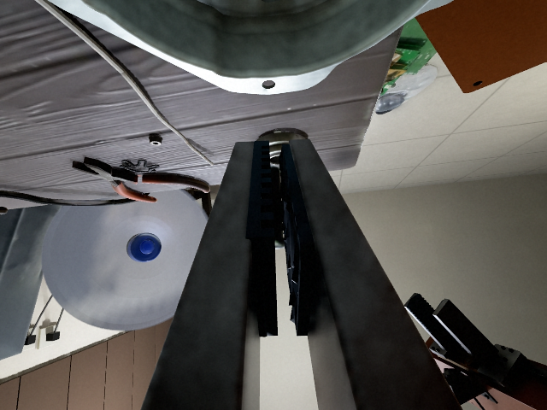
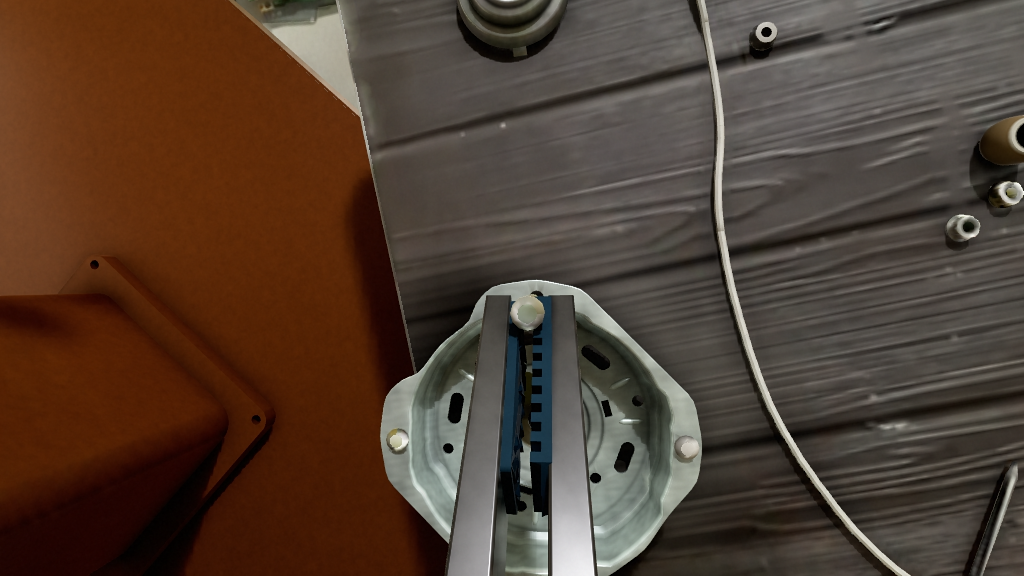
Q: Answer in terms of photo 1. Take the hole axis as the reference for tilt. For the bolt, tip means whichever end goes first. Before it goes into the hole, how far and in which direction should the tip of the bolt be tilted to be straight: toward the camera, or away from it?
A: 3.4° toward the camera
